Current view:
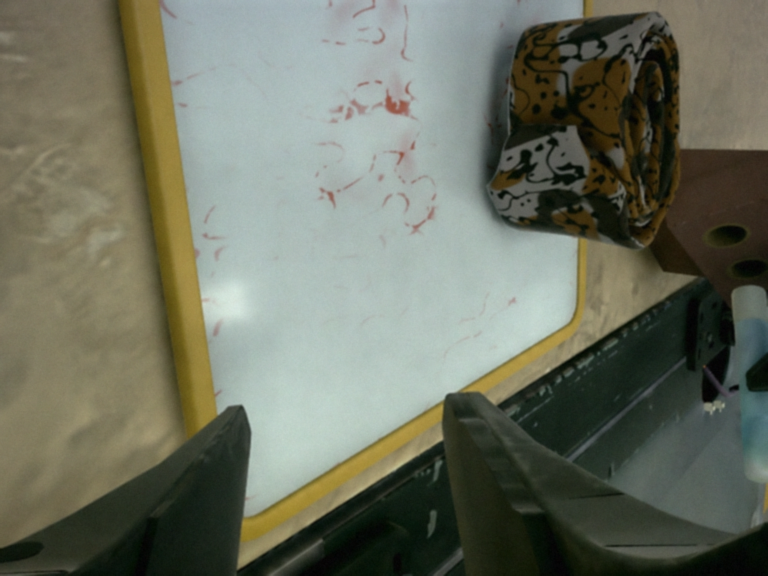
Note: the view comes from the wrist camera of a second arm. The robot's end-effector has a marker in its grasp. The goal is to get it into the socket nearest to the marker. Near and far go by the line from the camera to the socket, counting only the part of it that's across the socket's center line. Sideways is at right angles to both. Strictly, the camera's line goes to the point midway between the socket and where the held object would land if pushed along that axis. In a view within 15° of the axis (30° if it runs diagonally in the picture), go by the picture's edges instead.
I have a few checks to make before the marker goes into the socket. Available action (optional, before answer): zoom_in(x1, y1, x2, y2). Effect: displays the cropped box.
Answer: zoom_in(618, 240, 768, 390)
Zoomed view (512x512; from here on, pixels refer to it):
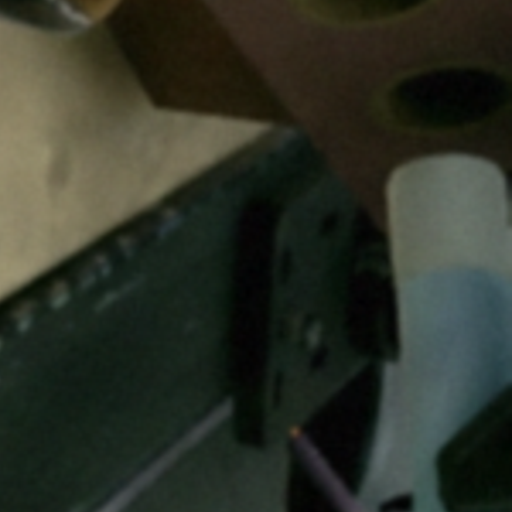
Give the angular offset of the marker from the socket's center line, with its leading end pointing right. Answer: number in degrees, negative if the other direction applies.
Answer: 4
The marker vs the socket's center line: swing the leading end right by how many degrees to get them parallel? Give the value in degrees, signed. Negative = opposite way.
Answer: -4
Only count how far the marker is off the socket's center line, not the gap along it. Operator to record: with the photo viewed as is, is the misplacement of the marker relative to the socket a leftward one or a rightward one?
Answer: Leftward
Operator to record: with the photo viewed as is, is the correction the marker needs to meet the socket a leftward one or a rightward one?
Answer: Rightward
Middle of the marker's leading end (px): (445, 177)
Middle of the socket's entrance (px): (445, 98)
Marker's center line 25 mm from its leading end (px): (455, 289)
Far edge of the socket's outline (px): (450, 127)
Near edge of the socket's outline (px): (440, 69)
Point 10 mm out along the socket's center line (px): (453, 141)
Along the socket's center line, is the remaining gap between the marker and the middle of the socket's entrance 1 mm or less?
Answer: No
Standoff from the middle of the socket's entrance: 19 mm
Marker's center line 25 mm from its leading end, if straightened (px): (464, 289)
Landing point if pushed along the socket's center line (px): (431, 96)
